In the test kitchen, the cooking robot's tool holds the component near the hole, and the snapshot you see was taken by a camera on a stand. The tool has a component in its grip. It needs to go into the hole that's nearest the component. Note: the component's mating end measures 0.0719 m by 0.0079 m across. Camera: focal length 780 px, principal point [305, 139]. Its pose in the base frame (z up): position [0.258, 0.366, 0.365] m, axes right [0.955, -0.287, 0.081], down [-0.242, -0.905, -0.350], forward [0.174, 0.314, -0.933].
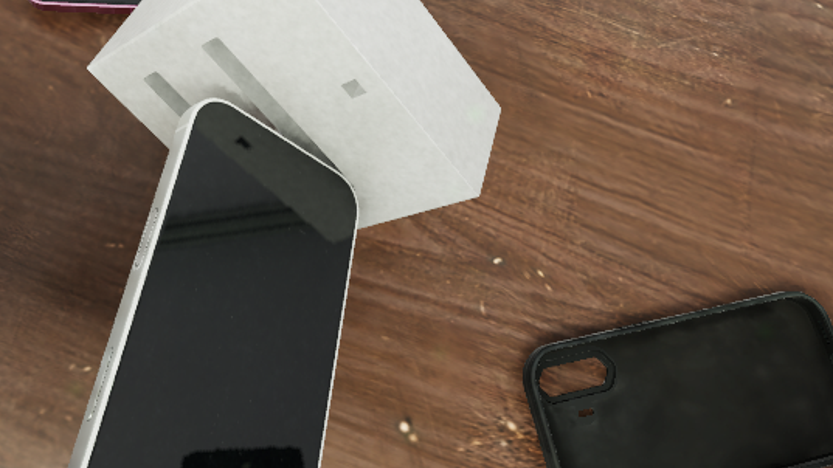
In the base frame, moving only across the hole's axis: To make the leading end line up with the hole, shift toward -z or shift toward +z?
+z

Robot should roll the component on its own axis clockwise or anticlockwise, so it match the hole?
clockwise

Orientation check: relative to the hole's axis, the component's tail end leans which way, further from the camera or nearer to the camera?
further

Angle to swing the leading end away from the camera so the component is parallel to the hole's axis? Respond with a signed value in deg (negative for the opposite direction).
+7

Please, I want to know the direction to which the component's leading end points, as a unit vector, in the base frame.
[0.46, 0.86, -0.21]

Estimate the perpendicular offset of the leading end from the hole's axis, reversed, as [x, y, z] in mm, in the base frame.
[-2.0, 2.6, 2.1]

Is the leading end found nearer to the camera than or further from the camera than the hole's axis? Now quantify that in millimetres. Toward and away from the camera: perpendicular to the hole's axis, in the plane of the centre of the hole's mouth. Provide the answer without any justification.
further, 2 mm

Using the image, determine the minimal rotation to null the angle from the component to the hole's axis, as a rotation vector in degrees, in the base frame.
[-9, 2, -10]
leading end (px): [281, 141]
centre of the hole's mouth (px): [281, 119]
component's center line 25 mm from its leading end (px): [266, 207]
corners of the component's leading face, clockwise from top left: [205, 102], [219, 93], [351, 178], [335, 184]
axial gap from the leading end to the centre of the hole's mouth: 7 mm
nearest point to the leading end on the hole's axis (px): [273, 134]
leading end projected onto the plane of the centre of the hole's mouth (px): [288, 127]
